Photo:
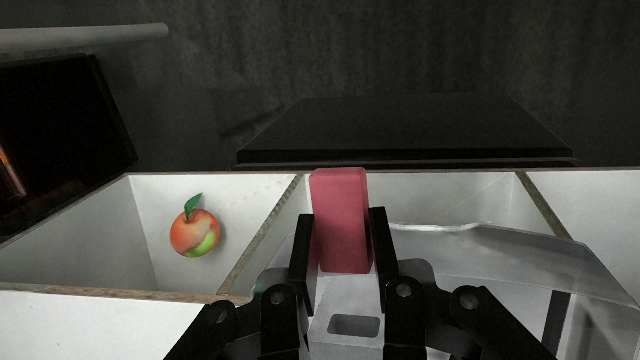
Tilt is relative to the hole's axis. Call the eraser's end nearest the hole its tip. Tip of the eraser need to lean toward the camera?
No
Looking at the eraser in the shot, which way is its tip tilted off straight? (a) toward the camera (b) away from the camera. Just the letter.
a
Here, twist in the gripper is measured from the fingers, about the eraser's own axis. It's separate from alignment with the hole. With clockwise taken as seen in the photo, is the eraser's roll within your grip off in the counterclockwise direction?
No
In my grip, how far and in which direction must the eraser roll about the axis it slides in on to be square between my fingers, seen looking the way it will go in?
12.1° counterclockwise
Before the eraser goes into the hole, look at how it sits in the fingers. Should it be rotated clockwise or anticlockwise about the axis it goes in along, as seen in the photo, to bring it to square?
It should be rotated anticlockwise.
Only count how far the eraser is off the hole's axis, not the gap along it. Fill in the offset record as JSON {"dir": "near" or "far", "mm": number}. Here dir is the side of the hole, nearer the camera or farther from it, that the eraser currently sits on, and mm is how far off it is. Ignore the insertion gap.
{"dir": "near", "mm": 7}
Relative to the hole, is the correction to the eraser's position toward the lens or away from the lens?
Away from the lens
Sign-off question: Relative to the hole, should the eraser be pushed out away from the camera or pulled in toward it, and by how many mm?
Out away from the camera, 7 mm
